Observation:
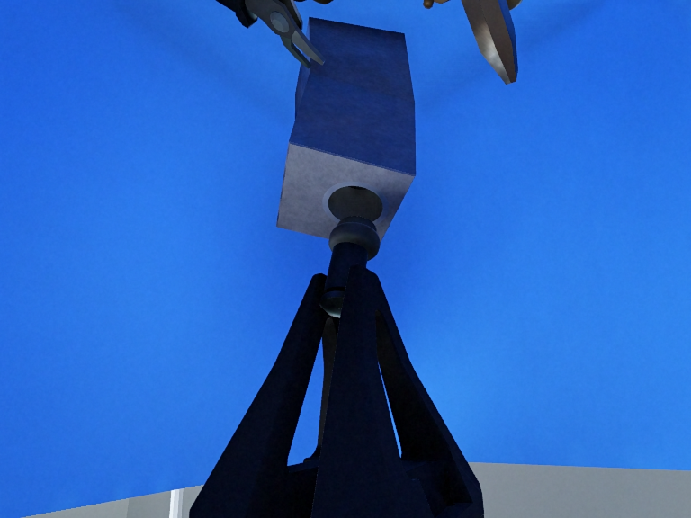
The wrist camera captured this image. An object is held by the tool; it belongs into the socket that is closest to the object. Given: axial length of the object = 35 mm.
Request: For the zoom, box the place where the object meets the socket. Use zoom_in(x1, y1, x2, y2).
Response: zoom_in(270, 170, 410, 310)
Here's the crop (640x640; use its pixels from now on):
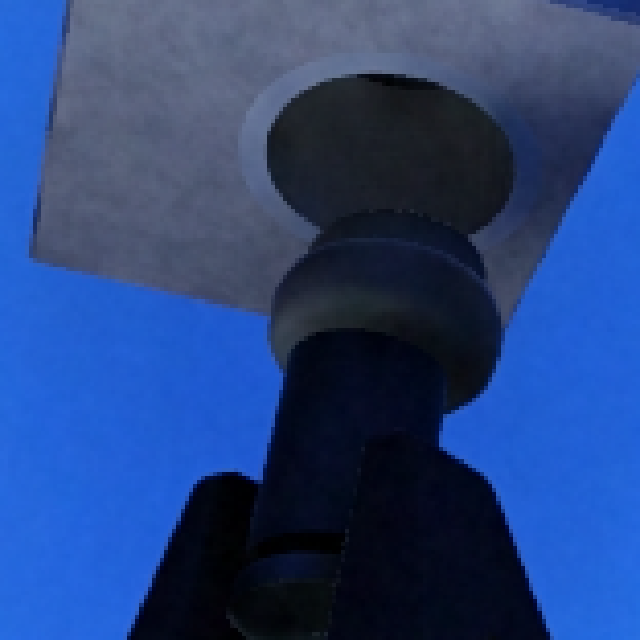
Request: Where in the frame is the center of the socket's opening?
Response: (390, 166)
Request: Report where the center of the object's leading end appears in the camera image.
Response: (397, 259)
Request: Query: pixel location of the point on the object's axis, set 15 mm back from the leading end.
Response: (376, 403)
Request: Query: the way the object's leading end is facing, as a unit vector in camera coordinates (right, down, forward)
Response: [0.13, -0.80, 0.59]
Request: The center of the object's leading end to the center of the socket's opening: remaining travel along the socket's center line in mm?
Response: 9 mm
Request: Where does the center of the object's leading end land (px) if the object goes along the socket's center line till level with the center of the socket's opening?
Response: (405, 184)
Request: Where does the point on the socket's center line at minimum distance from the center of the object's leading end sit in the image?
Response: (381, 240)
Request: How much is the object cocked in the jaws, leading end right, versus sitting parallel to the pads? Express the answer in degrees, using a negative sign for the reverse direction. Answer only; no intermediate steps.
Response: 0
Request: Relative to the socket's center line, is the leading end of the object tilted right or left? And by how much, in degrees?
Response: Right, 1°
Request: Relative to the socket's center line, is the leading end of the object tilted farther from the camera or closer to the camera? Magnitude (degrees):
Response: 0°
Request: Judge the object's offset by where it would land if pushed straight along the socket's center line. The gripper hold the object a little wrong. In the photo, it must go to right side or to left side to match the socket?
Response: Left side
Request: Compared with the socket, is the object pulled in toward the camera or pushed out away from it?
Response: Pushed out
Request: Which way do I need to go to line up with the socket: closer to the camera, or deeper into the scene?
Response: Closer to the camera.
